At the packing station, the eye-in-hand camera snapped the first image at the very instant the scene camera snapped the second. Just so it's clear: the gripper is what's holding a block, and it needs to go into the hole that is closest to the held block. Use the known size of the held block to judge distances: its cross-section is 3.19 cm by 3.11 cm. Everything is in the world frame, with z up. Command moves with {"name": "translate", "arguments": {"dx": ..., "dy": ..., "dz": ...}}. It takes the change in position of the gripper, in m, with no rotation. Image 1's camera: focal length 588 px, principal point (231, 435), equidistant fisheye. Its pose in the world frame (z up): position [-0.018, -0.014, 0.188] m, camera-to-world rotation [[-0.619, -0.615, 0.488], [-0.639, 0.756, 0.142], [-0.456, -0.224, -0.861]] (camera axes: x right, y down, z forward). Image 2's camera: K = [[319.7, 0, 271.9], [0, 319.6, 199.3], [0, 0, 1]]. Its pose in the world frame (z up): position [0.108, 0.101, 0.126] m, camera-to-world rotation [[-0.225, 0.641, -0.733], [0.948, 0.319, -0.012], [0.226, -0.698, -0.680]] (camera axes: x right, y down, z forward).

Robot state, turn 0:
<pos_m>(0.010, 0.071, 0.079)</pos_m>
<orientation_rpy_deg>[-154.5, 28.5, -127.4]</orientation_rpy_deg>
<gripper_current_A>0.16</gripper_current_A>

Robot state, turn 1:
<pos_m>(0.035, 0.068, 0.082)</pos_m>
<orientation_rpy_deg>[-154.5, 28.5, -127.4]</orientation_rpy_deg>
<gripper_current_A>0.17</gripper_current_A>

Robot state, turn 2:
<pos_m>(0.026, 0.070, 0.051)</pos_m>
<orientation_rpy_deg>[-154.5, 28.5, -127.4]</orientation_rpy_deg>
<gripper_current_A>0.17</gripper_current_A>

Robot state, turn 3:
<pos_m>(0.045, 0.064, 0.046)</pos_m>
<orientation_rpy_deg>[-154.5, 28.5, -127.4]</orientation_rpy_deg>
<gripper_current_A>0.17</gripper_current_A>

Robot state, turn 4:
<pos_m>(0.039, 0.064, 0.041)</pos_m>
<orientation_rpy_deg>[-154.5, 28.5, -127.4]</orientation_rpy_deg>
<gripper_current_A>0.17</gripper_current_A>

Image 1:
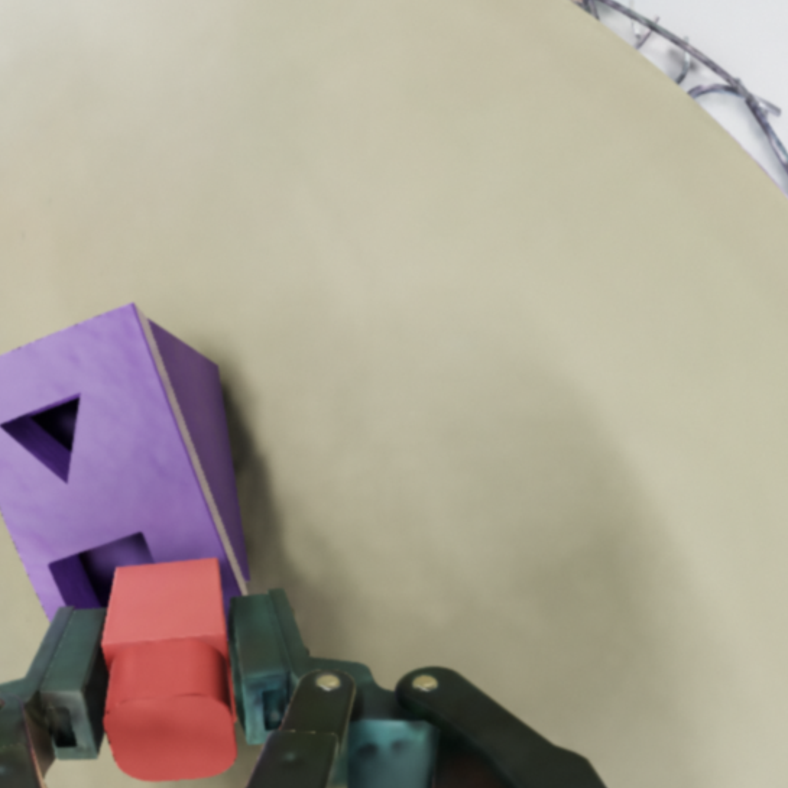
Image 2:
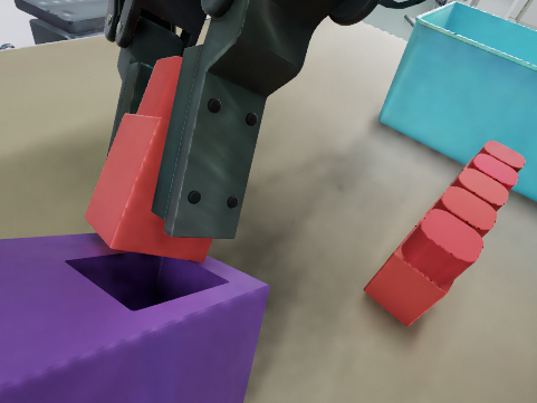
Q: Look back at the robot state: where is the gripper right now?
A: (0.039, 0.064, 0.041)
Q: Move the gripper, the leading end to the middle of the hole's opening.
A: {"name": "translate", "arguments": {"dx": 0.014, "dy": 0.011, "dz": 0.008}}
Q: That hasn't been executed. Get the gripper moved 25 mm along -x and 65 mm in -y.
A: {"name": "translate", "arguments": {"dx": -0.025, "dy": -0.065, "dz": 0.000}}
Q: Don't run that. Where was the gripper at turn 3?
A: (0.045, 0.064, 0.046)
